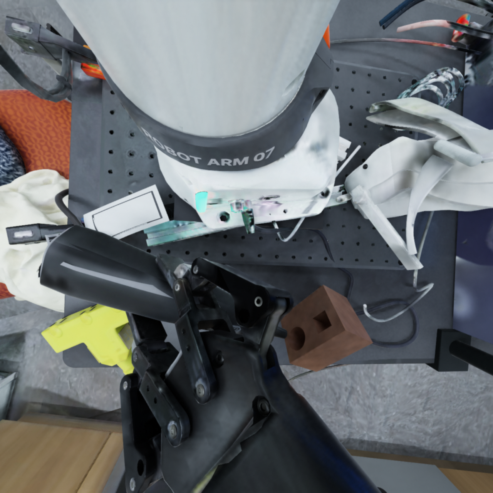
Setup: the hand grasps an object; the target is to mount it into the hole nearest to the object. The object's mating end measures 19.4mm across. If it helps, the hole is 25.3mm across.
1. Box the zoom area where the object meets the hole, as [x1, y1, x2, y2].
[240, 280, 340, 380]
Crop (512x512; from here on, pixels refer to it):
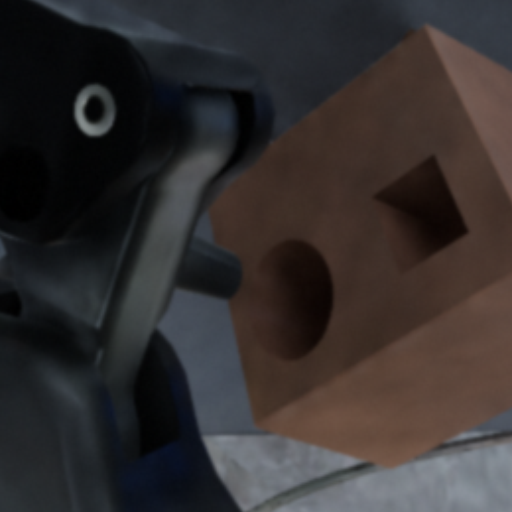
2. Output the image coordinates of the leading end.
(226, 275)
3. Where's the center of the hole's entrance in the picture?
(289, 298)
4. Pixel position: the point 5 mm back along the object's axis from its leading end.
(209, 269)
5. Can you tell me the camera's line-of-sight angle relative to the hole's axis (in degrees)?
45°
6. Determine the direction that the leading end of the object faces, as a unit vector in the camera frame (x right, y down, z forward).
[0.81, 0.43, 0.39]
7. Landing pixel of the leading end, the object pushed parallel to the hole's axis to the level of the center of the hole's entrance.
(278, 295)
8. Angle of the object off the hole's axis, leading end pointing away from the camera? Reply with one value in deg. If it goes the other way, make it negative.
1
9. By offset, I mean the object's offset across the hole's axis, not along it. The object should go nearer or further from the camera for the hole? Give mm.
Nearer, 3.4 mm.
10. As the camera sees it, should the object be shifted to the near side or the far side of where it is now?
the near side
